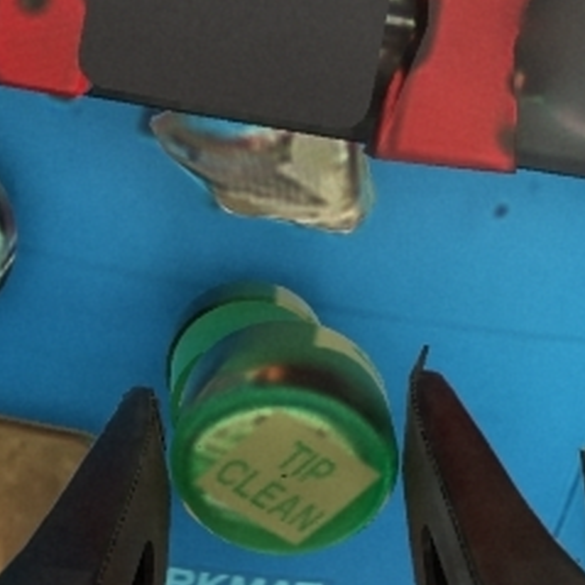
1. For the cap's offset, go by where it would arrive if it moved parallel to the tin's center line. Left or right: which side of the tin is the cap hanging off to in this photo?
right
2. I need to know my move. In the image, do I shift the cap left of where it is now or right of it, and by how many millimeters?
Left of it, 4.1 mm
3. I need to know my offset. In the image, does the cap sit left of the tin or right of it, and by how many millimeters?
Right of it, 4.1 mm
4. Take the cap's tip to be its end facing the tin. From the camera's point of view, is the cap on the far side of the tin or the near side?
The near side
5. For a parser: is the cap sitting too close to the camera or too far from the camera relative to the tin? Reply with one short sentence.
It is too close to the camera.
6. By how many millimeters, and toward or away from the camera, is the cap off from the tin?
1.6 mm toward the camera.
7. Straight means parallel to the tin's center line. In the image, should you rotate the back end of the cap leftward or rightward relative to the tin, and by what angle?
Rightward, 7°
